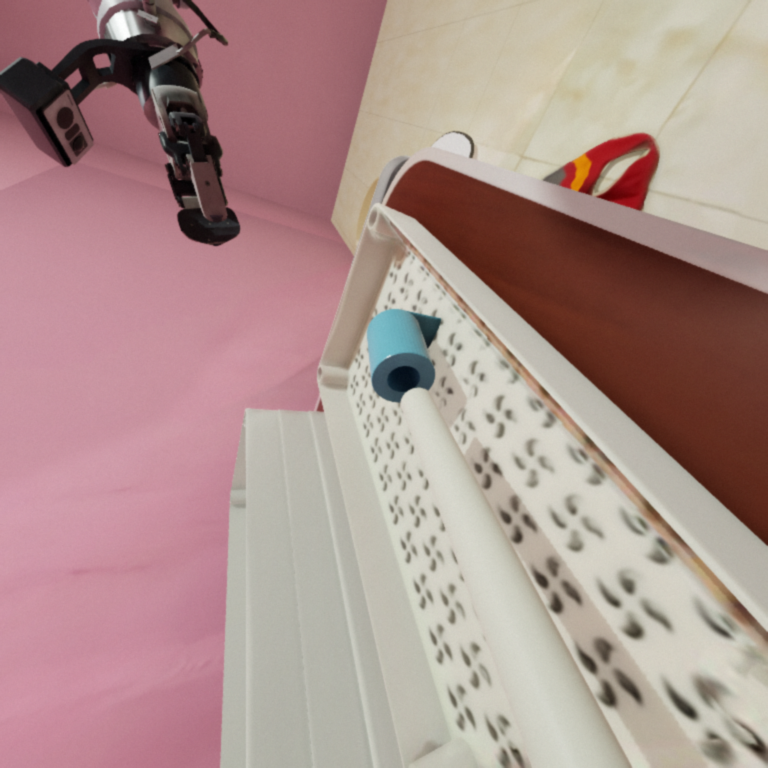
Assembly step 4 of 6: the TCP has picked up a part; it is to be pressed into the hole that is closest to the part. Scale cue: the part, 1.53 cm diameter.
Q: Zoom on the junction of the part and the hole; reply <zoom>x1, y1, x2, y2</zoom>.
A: <zoom>350, 330, 530, 510</zoom>
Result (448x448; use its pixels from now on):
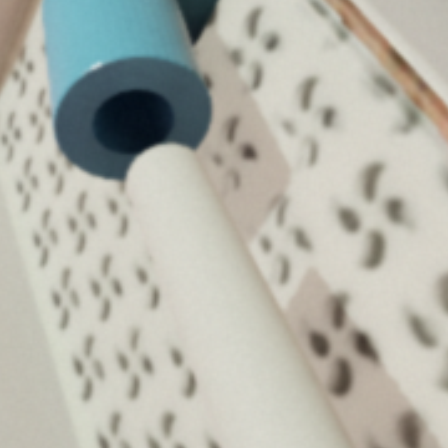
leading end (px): [165, 178]
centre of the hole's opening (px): [133, 122]
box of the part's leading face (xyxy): [126, 143, 203, 211]
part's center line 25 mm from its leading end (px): [201, 259]
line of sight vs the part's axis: 36 degrees
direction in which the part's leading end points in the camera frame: [-0.15, -0.49, 0.86]
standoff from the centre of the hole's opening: 18 mm
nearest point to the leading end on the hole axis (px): [146, 181]
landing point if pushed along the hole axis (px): [150, 120]

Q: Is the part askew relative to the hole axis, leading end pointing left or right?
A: left

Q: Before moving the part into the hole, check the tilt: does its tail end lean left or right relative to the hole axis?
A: right

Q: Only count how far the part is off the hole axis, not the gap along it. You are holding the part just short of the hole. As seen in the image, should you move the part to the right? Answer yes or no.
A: No

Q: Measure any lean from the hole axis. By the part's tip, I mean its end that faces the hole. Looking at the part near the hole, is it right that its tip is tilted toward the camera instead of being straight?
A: No

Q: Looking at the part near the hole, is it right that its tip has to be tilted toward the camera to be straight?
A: Yes
